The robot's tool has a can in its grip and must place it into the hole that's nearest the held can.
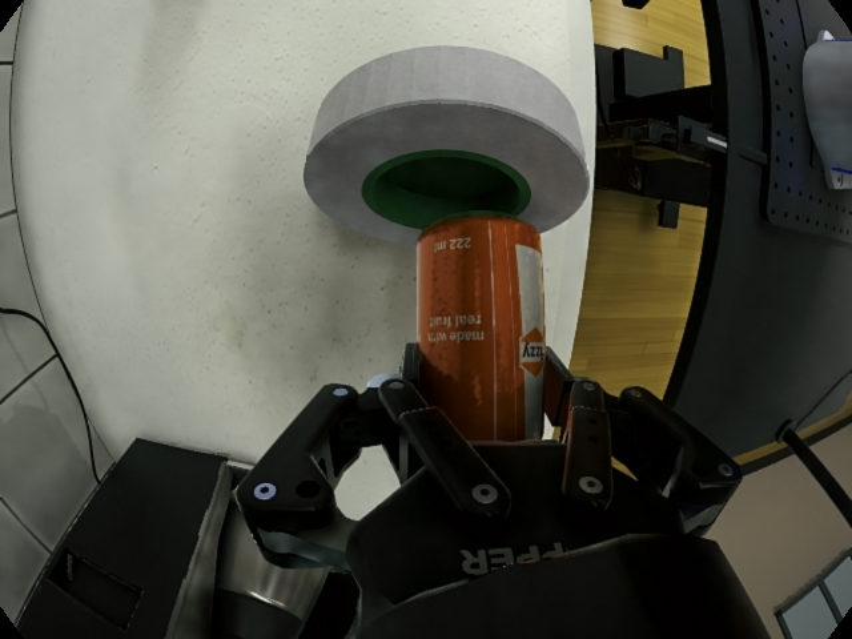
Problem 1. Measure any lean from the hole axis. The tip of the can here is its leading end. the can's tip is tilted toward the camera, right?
yes

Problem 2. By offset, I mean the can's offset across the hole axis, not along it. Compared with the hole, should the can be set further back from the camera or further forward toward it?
Further forward

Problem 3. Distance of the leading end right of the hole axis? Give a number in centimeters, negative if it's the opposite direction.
1.5

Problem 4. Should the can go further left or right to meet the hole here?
left

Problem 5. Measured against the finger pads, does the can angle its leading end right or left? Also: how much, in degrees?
1.6 degrees left

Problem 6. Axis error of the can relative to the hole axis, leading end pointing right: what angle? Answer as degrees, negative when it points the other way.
-1.6

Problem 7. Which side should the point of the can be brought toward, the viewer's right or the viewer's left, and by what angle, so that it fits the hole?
The viewer's right, 1.6°
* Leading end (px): (478, 228)
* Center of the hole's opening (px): (446, 199)
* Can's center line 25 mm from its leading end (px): (480, 280)
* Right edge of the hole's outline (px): (519, 200)
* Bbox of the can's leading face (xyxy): [427, 209, 529, 243]
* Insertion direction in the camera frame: [0.04, -0.99, 0.16]
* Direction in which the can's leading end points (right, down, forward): [0.01, -1.00, 0.09]
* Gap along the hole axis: 0.5 cm
